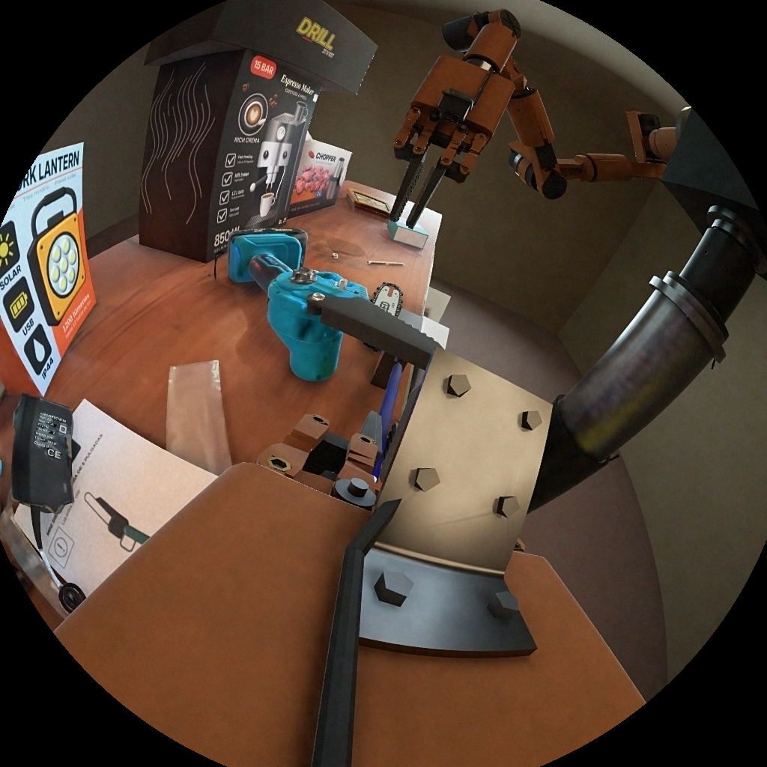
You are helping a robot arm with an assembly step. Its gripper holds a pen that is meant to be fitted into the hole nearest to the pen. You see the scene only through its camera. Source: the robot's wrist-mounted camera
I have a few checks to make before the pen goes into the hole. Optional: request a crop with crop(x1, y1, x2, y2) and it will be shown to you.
crop(350, 330, 450, 430)
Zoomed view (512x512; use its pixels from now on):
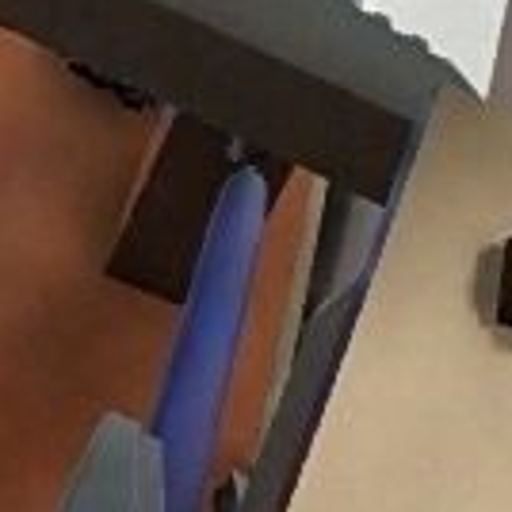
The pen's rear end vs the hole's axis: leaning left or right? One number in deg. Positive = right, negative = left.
1
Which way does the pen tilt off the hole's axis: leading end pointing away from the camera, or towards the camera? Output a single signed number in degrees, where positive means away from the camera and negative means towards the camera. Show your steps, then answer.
If it were straight, the pen would be seen about 38° from end-on
It's seen about 26° from end-on
Its rear end leans 38 - 26 = 12° towards the camera, so its leading end points away from the camera
Final answer: 12
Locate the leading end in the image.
(250, 168)
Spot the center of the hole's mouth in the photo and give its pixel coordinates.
(247, 141)
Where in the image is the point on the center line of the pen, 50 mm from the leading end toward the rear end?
(222, 311)
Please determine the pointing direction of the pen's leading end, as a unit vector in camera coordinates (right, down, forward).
[0.13, -0.50, 0.86]
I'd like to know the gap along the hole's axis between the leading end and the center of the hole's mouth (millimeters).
7.6 mm
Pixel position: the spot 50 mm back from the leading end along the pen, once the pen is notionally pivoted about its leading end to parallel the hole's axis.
(200, 360)
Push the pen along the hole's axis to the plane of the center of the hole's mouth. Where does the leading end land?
(256, 143)
